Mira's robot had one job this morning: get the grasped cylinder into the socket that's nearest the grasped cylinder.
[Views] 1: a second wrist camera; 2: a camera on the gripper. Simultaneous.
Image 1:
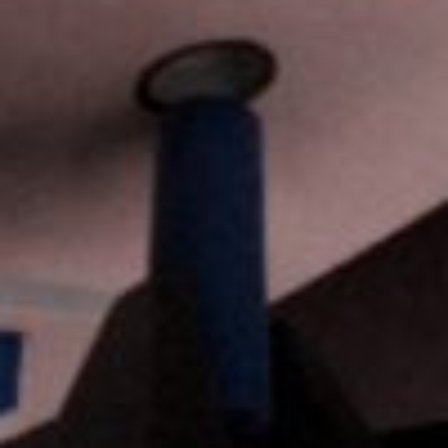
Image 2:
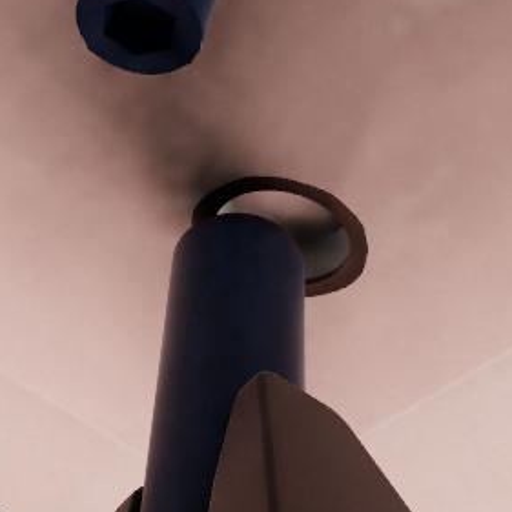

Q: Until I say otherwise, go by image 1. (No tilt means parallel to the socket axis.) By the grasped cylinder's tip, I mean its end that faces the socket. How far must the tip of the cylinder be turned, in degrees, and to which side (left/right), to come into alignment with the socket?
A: 11 degrees, left
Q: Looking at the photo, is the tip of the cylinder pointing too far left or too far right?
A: It's pointing too far right.
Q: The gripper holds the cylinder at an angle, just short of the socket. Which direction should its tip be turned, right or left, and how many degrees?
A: Left, 11 degrees
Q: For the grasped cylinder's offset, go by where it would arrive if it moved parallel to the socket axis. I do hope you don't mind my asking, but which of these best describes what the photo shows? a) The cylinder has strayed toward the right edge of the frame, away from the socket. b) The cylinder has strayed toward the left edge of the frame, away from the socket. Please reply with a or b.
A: b
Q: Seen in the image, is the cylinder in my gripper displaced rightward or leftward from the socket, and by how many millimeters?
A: Leftward, 1.2 mm
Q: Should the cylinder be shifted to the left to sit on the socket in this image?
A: No
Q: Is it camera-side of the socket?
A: No.
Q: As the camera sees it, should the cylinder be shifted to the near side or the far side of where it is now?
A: the near side
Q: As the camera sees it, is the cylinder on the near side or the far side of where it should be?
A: the far side
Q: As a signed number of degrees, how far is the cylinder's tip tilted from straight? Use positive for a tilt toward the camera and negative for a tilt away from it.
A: -11°
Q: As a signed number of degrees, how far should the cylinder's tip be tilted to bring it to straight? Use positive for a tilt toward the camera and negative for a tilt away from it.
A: +11°
